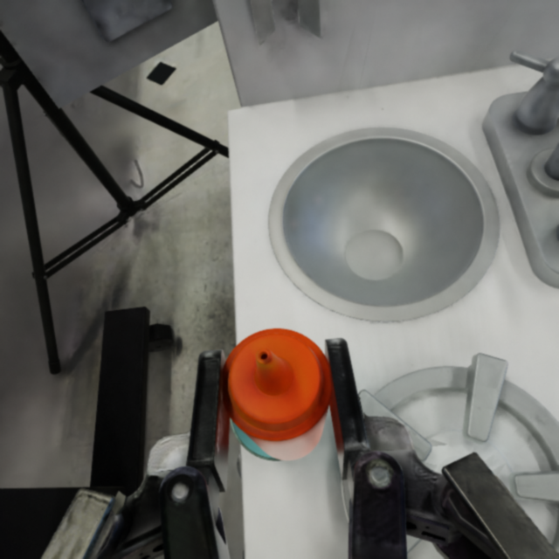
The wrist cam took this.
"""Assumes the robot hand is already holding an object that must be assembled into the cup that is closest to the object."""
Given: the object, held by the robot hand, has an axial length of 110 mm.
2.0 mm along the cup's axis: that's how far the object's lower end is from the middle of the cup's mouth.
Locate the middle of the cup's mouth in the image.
[276, 408]
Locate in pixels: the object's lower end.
[287, 422]
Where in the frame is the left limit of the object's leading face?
[251, 422]
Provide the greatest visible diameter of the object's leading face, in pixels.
74 px
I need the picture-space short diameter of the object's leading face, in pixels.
71 px
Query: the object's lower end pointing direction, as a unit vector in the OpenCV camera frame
[0.06, 0.43, 0.90]
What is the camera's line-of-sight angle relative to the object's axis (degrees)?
8.6°
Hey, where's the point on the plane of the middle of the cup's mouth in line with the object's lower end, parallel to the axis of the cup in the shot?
[288, 422]
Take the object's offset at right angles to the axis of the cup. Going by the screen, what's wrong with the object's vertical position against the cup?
It's low
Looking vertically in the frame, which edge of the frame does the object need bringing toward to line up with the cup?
The top edge
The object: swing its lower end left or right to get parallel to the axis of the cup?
Right
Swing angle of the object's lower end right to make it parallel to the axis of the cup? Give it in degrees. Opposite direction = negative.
3.7
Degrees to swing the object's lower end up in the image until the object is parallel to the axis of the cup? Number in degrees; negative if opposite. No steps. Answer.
1.3
